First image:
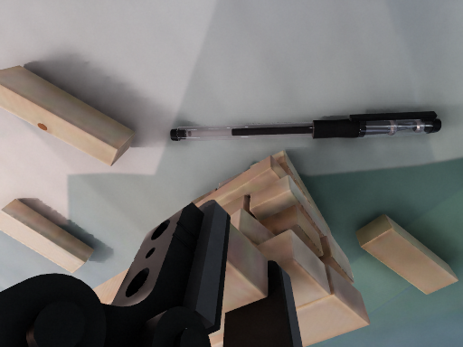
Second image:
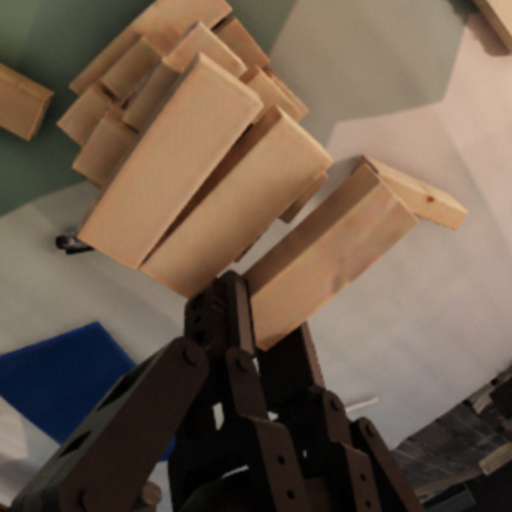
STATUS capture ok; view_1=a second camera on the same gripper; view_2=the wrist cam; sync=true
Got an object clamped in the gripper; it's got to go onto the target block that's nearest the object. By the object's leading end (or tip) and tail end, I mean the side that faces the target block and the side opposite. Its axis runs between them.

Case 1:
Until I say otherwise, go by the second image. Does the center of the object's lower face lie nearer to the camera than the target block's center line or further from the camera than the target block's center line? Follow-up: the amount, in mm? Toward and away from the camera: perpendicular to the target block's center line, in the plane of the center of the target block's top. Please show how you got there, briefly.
The second image: leading end at x=307, y=252, target block at x=231, y=219
The first image: leading end at x=169, y=276, target block at x=234, y=308
Let g be the gap along the axis, d the offset away from the second image's camera, and s the offset to the right in the second image
s ≈ 21.5 mm
In the second image it looks 17.4 mm out along the axis: 0.52 g + 0.84 d - 0.12 s = 17.4
In the first image it looks -8.1 mm out along the axis: 0.86 g - 0.5 d + 0.12 s = -8.1
Solving: g = 1.0 mm, d = 23.1 mm
=> further, 23.1 mm
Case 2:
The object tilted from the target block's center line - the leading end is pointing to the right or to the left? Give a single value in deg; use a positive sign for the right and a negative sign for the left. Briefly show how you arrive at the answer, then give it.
Leading end at x=307, y=252
10 mm back along its center line: x=314, y=269
If it were straight, that would be at x=314, y=269
The difference has a component of 0.2 px to the left
At about 2.9 px/mm, that's 0.2 / 2.9 = 0.1 mm
Its tail end leans asin(0.1 / 10) = 1° that way, so its leading end points to the right
=> +1
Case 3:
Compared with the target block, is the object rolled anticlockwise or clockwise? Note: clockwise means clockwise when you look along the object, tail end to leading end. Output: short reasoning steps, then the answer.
Across its leading end, its midline runs from x=237, y=313 to x=384, y=182
Matched to the target block, that would run from x=239, y=314 to x=382, y=180
So it's rolled about 2° clockwise
=> clockwise
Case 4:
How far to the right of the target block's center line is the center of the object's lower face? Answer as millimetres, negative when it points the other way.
+21.5
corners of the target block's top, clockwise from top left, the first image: x=154, y=319, x=293, y=256, x=333, y=295, x=193, y=345
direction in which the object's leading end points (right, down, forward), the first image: [0.10, -0.52, 0.85]
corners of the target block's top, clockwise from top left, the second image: x=283, y=113, x=336, y=162, x=191, y=303, x=135, y=269
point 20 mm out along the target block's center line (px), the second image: x=238, y=253
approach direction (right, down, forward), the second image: [-0.19, -0.37, 0.91]
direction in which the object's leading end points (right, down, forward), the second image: [-0.19, -0.37, 0.91]
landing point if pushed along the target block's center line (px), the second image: x=306, y=251
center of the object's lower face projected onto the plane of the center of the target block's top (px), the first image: x=170, y=273
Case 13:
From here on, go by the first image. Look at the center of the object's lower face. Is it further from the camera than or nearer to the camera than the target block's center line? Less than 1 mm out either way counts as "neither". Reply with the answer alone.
nearer
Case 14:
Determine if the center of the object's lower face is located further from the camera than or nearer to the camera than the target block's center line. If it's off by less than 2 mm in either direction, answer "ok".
nearer
